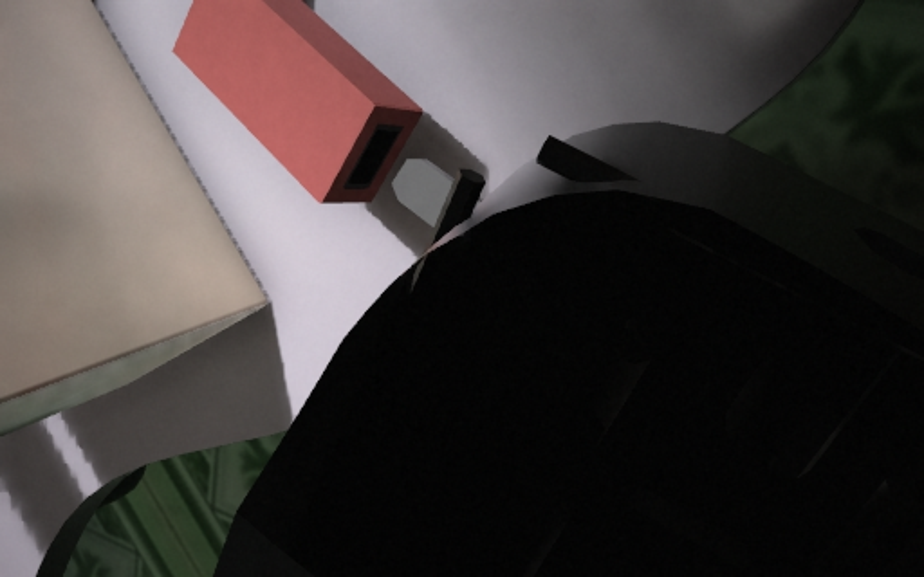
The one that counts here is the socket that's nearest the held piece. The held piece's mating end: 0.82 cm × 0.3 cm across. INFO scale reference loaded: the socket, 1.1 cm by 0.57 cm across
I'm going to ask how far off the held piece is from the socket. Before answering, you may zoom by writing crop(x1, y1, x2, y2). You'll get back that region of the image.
crop(310, 60, 500, 250)
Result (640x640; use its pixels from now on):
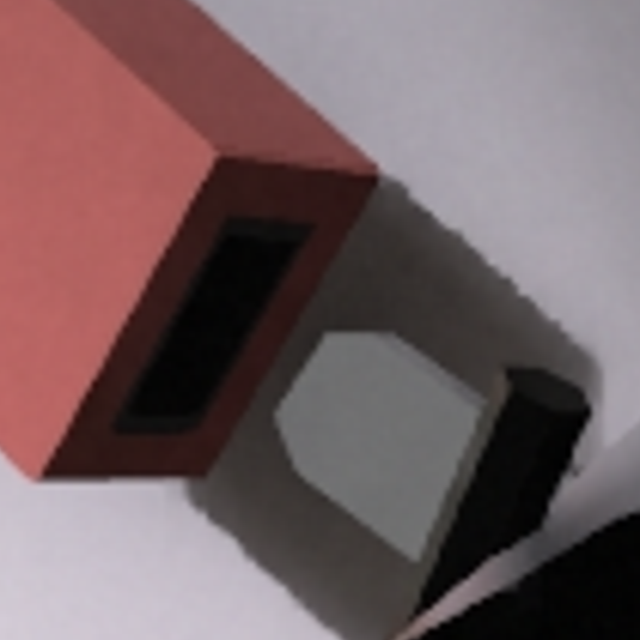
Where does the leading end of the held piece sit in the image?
(307, 374)
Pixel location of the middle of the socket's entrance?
(211, 328)
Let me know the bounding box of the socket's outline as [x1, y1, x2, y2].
[123, 235, 298, 416]
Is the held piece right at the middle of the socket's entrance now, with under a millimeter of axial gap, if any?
No
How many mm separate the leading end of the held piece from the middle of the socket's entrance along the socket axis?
5.9 mm
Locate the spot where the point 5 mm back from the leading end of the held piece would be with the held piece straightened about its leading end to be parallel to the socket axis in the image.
(372, 436)
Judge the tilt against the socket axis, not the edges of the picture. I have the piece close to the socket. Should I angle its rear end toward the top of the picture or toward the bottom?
Bottom
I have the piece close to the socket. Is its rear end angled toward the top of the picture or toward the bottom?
Top
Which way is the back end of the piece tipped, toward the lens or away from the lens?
Away from the lens
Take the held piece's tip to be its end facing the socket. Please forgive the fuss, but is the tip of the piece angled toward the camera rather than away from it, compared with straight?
Yes
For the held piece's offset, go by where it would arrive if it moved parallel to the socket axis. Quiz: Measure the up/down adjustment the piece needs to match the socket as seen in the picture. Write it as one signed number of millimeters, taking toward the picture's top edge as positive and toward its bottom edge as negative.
-1.6 mm
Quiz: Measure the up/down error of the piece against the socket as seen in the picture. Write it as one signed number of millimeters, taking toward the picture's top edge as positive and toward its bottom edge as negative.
+1.6 mm
